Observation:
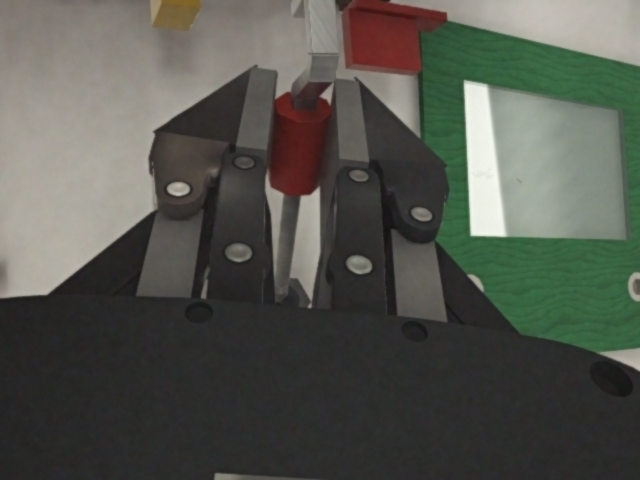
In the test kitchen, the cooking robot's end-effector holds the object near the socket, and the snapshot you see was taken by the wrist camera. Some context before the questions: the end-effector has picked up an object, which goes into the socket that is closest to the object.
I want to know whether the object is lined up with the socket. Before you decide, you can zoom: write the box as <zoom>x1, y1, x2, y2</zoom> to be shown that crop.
<zoom>210, 220, 320, 330</zoom>
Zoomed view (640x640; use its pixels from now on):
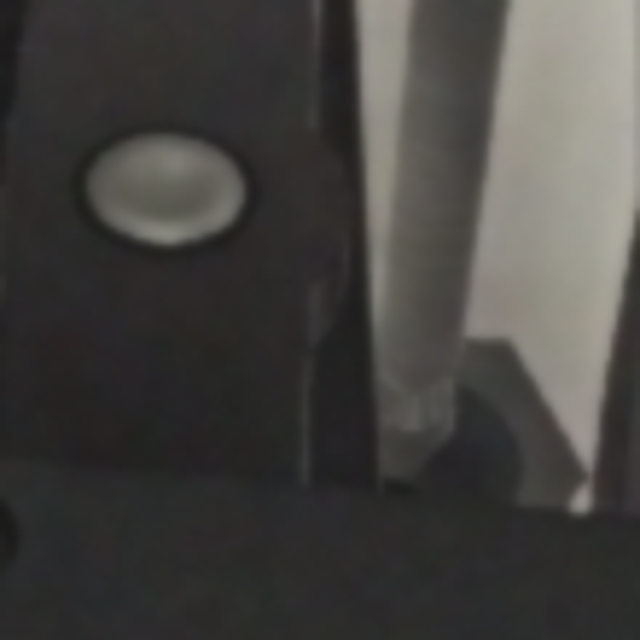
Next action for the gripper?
Swing the object's back end 6 degrees to the right and 24 degrees toward the bottom of the picture, pivoting on its leading end. Shift the object 2.2 mm to the right. Then push it straight in.
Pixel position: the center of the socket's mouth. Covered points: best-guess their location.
(435, 467)
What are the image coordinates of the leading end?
(403, 461)
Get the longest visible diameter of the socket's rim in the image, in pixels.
180 px
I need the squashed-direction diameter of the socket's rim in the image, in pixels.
169 px
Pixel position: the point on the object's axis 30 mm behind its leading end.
(450, 79)
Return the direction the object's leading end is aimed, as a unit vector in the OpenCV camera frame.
[-0.13, 0.72, 0.68]
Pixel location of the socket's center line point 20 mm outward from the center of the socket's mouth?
(508, 363)
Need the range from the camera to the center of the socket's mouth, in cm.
19.1 cm
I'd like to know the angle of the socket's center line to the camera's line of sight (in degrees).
19 degrees
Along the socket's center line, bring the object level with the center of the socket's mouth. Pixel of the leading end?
(397, 470)
